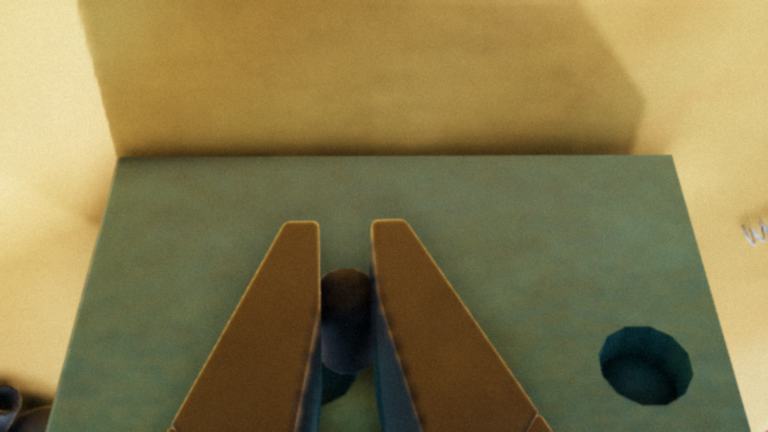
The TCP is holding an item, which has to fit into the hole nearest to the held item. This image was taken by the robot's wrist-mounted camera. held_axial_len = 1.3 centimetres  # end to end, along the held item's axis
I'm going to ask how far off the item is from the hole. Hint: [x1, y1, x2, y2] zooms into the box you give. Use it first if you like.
[170, 122, 480, 432]
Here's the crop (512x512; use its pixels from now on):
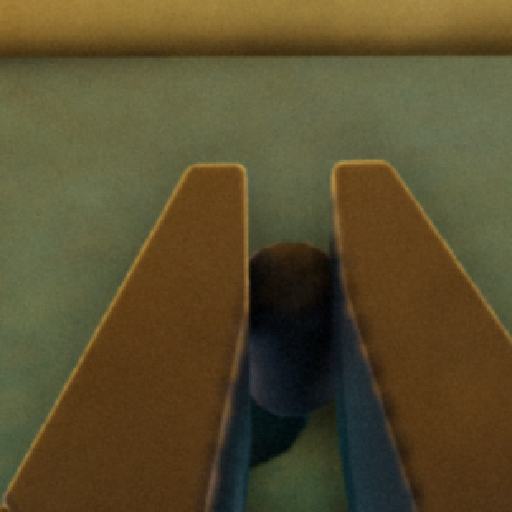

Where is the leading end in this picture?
(293, 380)

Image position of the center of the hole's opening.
(235, 402)

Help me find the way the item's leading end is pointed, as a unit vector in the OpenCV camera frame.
[0.00, 0.73, 0.69]

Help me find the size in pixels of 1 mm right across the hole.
11.9

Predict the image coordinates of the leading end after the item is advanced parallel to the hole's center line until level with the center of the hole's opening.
(296, 425)

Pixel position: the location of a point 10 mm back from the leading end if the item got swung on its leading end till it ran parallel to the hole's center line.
(289, 308)

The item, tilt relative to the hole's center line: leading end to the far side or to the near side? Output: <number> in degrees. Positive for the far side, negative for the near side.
-6

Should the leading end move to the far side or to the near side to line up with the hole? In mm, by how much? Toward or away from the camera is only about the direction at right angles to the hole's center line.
far side, 2.9 mm

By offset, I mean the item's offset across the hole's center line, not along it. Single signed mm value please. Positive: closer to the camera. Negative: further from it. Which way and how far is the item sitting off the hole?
2.9

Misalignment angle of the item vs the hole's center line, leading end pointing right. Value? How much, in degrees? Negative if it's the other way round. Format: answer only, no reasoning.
-1

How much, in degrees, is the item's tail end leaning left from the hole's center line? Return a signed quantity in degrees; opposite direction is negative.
-1
